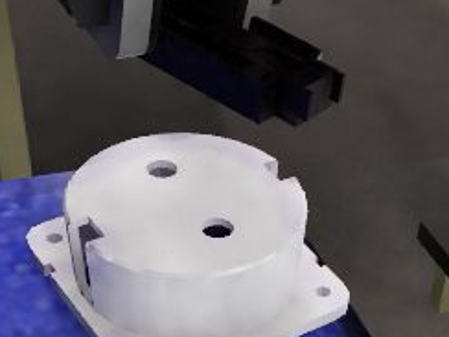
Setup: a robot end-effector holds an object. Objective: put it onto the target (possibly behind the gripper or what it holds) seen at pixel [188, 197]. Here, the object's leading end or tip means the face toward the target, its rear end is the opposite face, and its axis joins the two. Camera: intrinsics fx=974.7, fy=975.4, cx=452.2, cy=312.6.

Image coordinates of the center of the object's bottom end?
(233, 75)
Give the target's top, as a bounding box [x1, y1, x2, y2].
[63, 132, 308, 275]
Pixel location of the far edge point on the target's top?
(191, 131)
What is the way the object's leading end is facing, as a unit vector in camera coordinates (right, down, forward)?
[-0.25, 0.72, 0.65]
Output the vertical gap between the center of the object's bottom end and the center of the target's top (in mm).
18.0 mm
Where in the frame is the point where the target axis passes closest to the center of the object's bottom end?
(187, 109)
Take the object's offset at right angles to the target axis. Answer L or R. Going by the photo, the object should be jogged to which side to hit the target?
L
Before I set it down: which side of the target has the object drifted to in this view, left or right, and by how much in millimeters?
Right, 7.4 millimeters
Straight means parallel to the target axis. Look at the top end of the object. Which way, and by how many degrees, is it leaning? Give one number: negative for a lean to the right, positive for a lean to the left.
-4°
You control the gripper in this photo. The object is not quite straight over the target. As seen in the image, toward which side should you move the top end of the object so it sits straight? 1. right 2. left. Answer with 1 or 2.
2
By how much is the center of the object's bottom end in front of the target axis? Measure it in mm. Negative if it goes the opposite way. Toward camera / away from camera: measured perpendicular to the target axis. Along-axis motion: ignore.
-11.6
